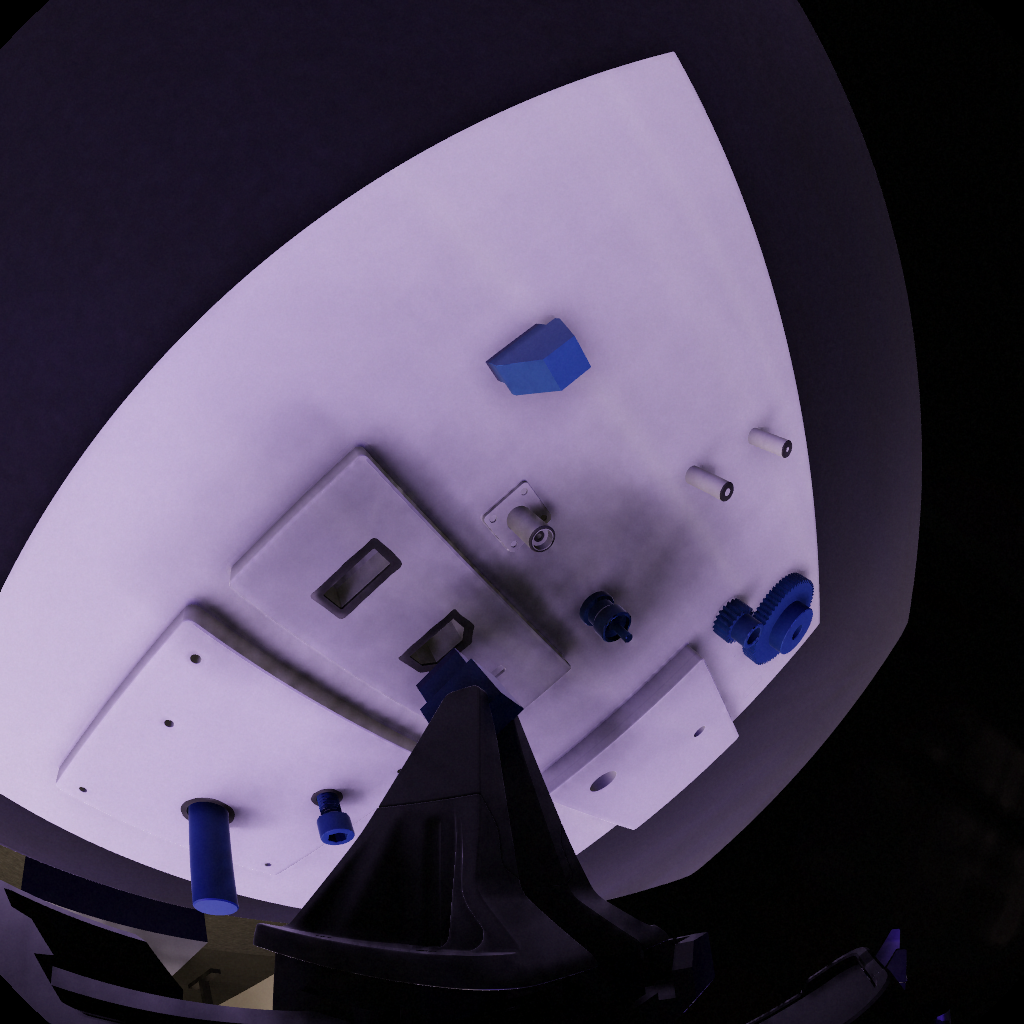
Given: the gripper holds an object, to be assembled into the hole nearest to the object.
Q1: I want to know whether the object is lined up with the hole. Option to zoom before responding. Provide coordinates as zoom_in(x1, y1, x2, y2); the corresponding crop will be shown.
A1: zoom_in(360, 570, 490, 700)
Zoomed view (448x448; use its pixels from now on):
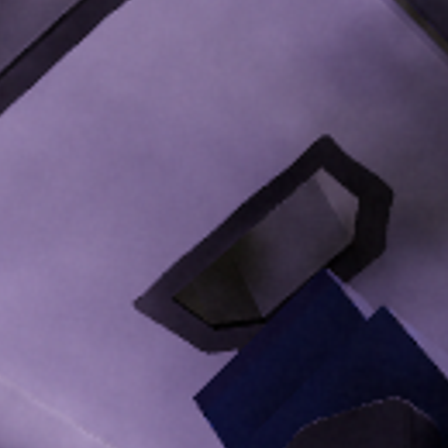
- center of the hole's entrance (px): [279, 259]
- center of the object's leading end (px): [285, 353]
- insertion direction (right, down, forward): [-0.43, -0.39, 0.81]
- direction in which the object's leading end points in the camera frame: [-0.52, -0.31, 0.80]
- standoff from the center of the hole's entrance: 8.5 mm
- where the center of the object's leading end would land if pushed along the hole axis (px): [255, 293]
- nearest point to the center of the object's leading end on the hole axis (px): [310, 317]
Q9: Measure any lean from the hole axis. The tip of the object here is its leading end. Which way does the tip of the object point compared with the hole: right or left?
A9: Left
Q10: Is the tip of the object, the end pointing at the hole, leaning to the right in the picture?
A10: No
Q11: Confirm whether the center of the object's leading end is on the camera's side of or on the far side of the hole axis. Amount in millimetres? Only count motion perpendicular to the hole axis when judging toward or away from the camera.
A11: far side, 2.5 mm
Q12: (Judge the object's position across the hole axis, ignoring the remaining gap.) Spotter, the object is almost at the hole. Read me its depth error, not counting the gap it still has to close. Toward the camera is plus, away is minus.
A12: -2.5 mm
